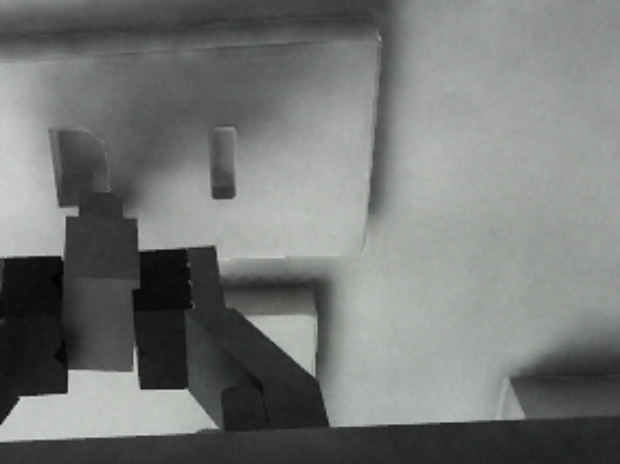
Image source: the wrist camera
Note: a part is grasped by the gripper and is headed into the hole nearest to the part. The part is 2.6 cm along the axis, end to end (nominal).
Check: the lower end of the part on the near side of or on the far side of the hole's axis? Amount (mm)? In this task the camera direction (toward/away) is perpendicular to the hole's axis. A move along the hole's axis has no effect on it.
Far side, 8 mm

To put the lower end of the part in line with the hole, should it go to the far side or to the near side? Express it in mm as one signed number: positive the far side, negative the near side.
-8

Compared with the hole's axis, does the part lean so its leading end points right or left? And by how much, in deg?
Left, 1.3 deg

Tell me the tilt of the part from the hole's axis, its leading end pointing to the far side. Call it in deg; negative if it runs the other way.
1.2

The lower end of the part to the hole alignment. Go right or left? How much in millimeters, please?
Left, 4 mm

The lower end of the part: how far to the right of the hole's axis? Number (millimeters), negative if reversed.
4

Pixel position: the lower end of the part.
(99, 227)

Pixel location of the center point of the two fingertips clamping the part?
(99, 275)

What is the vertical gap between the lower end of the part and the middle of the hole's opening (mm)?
7 mm

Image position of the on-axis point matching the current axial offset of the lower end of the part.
(78, 190)

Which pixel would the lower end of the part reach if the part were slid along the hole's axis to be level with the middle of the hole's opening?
(100, 204)

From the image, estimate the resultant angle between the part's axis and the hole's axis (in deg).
1.8 deg

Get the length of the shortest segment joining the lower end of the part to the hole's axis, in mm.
9 mm
